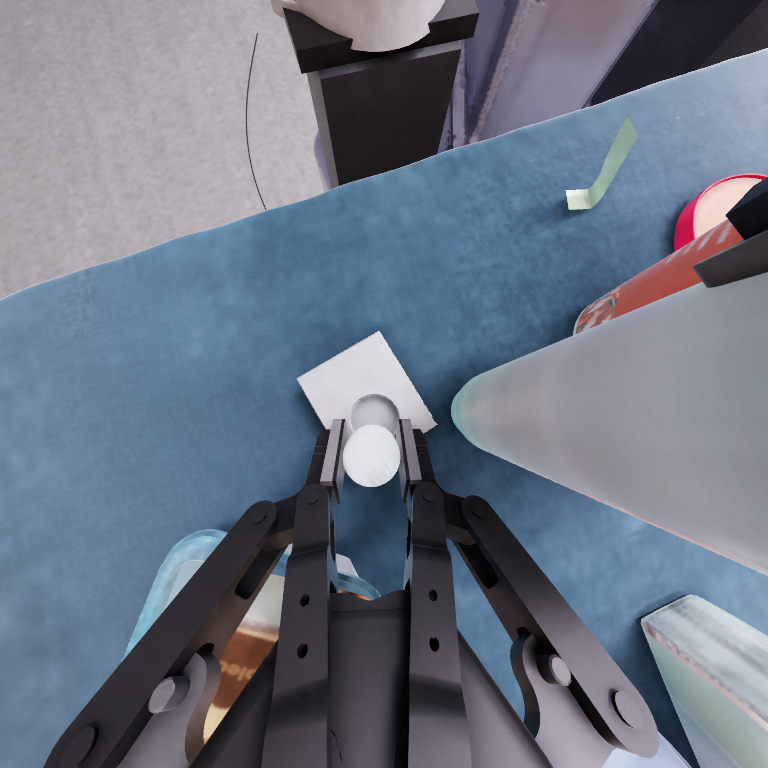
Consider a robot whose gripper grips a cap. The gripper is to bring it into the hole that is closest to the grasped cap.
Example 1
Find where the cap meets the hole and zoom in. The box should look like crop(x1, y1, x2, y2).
crop(270, 340, 480, 550)
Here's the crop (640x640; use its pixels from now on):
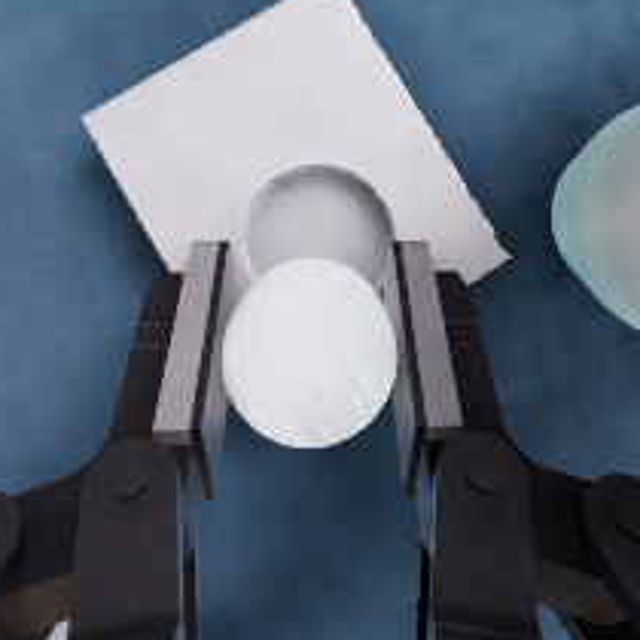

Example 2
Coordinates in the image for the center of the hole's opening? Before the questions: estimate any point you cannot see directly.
[318, 241]

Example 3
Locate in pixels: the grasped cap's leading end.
[310, 338]

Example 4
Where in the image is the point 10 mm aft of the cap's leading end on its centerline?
[310, 349]

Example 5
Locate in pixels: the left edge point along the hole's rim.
[240, 241]

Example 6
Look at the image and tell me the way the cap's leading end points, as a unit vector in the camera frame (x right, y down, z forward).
[-0.04, 0.10, 0.99]

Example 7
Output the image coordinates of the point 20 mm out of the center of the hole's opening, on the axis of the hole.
[316, 247]

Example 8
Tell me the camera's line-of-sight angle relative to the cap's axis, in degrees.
11 deg

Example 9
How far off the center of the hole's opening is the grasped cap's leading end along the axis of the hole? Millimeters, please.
Hard to tell from nearly end-on: probably 2 to 17 mm. A look from the side would help.

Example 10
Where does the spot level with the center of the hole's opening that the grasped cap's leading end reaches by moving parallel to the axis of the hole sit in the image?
[312, 325]

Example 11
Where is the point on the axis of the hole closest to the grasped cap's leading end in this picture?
[317, 245]

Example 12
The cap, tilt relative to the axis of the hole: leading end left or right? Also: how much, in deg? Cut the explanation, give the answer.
left, 1 deg

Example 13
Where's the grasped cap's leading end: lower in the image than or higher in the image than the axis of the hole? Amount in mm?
lower, 17.7 mm

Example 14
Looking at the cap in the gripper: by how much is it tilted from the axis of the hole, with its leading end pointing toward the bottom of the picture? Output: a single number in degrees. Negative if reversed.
0
